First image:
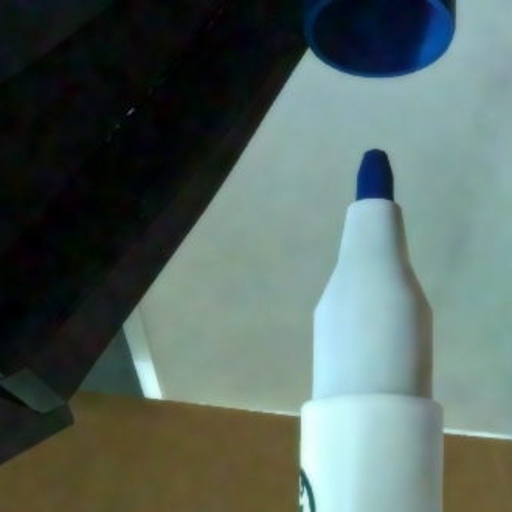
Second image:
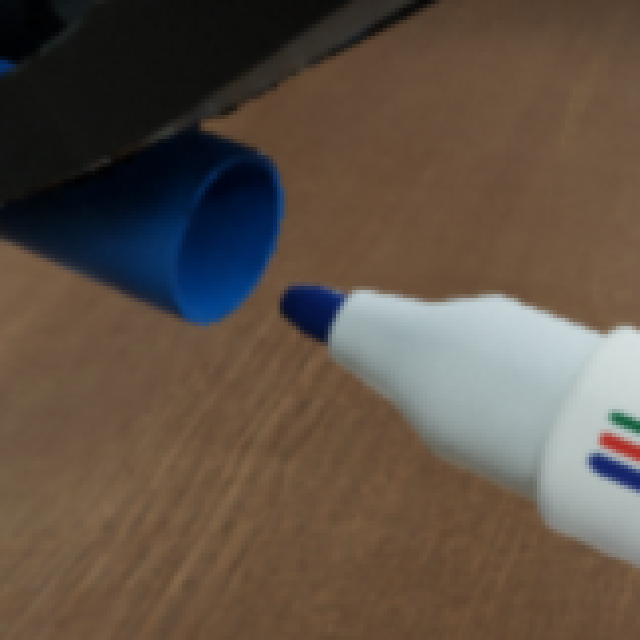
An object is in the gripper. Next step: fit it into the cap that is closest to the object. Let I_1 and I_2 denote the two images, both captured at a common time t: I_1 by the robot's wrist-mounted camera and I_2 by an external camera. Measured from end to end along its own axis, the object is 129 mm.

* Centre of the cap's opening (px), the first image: (379, 34)
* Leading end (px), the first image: (375, 148)
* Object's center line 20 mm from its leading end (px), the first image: (372, 337)
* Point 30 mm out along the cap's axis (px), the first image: (373, 333)
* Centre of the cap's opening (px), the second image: (229, 238)
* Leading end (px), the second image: (283, 297)
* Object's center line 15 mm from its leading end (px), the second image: (442, 364)
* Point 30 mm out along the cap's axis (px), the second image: (541, 363)
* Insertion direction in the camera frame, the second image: [-0.85, -0.30, 0.42]
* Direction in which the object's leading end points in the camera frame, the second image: [-0.85, -0.31, 0.42]
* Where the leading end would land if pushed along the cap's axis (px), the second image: (193, 260)
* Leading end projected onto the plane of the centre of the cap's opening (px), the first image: (377, 62)
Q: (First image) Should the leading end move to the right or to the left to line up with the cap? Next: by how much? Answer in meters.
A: 0.000 m
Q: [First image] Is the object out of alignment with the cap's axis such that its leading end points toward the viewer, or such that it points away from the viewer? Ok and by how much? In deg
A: 0 degrees
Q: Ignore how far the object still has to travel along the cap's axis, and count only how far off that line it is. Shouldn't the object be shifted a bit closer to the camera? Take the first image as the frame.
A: Yes
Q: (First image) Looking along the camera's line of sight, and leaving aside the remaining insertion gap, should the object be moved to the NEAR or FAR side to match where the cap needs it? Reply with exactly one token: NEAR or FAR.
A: NEAR
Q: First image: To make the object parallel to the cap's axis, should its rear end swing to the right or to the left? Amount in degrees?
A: 0 degrees
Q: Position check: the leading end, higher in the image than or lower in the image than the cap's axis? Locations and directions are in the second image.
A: Lower
